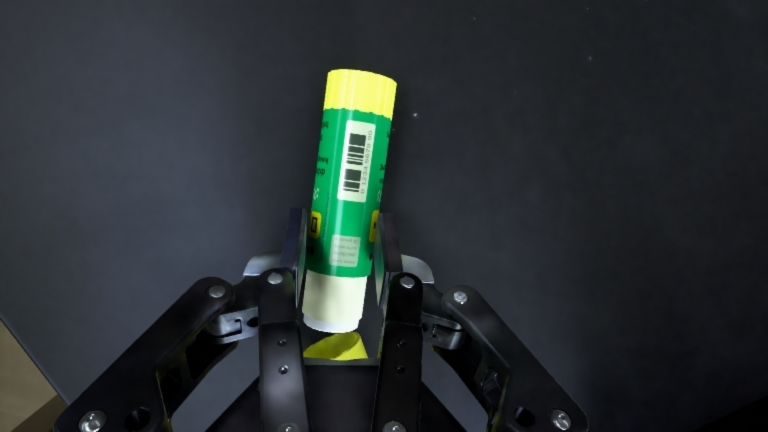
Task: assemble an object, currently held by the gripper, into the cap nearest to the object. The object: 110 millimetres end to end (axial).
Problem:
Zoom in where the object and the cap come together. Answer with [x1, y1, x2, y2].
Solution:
[140, 90, 440, 390]
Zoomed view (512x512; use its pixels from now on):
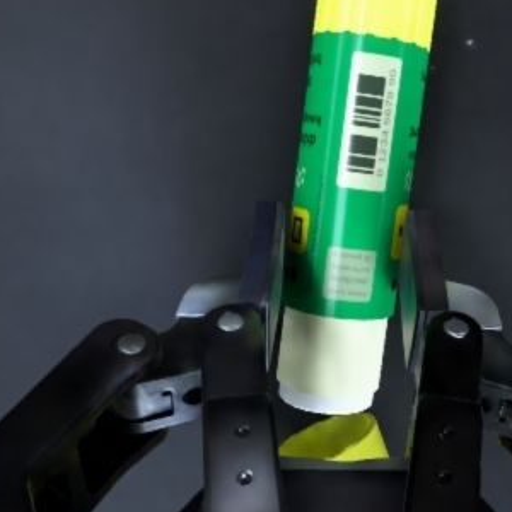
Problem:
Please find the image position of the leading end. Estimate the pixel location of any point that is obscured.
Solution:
(325, 398)
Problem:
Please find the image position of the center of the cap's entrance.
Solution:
(322, 439)
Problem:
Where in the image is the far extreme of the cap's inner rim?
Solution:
(317, 424)
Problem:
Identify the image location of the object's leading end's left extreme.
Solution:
(278, 396)
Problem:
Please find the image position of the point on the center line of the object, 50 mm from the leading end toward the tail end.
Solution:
(349, 212)
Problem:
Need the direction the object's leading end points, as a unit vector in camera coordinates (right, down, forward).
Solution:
[-0.14, 0.99, 0.07]
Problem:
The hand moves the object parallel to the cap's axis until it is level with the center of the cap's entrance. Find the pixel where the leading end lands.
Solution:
(340, 438)
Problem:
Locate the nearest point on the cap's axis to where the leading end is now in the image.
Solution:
(307, 400)
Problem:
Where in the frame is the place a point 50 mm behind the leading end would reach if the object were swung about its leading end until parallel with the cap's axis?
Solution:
(258, 222)
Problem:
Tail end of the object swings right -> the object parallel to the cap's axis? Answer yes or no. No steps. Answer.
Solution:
no
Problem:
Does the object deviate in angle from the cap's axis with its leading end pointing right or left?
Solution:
left
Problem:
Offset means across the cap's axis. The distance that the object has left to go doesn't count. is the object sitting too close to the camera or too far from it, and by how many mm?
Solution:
too close to the camera, 5.1 mm
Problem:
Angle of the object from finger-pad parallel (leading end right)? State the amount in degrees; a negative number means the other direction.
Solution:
-4
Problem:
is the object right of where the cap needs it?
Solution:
yes
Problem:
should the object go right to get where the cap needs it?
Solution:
no
